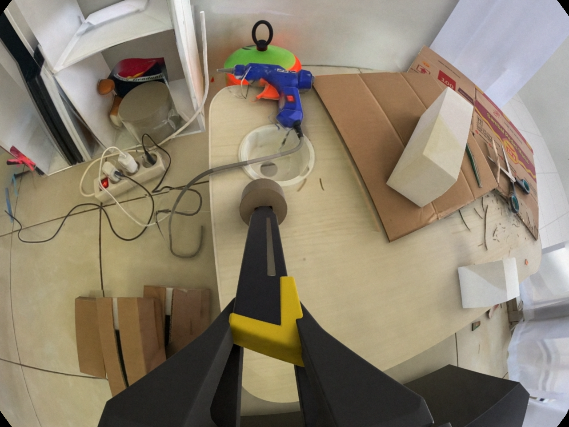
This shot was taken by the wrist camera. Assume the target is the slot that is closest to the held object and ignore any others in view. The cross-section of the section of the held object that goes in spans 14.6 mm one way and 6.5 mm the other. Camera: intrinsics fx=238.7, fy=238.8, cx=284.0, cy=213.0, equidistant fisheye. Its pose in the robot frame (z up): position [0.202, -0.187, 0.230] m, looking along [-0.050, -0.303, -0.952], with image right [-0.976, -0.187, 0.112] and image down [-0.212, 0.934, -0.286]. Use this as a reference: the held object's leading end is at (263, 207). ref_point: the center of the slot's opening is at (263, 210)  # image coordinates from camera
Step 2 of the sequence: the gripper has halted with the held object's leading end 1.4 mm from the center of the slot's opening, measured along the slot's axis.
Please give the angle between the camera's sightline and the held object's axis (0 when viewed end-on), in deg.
21°
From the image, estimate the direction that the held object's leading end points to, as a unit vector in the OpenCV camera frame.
[-0.08, -0.37, 0.92]
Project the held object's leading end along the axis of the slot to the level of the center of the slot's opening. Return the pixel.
(263, 206)
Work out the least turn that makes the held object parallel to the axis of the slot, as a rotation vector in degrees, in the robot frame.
[-5, -2, 1]
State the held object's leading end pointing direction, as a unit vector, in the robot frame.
[0.11, -0.62, -0.78]
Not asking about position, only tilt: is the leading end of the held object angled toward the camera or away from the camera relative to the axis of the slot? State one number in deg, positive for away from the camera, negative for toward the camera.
5
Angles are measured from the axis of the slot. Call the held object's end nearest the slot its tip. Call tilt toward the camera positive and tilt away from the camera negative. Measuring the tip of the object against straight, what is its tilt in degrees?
-5°
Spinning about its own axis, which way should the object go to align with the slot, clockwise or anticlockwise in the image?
It should go anticlockwise.
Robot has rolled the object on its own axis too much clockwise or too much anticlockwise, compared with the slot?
clockwise
